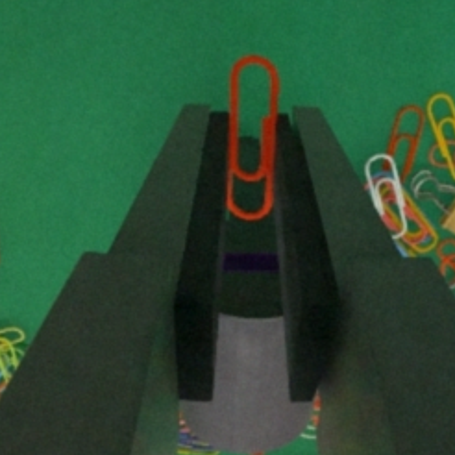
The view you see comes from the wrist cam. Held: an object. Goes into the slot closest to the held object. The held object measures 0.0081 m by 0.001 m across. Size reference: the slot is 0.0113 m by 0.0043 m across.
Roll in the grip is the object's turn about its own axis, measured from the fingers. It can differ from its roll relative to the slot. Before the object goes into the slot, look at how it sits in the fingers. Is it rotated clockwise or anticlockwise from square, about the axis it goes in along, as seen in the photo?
It's rotated clockwise from square.

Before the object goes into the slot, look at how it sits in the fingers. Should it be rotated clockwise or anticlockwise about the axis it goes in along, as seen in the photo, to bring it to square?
It should be rotated anticlockwise.

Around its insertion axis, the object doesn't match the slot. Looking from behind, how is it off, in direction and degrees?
Clockwise by 16°

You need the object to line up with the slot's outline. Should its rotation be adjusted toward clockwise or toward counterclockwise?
It should be adjusted toward counterclockwise.

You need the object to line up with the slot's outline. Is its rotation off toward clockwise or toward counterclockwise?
It's off toward clockwise.

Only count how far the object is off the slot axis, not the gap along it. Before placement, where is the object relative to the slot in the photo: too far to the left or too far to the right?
It's too far to the left.

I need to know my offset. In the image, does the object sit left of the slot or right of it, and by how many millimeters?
Left of it, 1.6 mm

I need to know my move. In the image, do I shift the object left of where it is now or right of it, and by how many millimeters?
Right of it, 1.6 mm
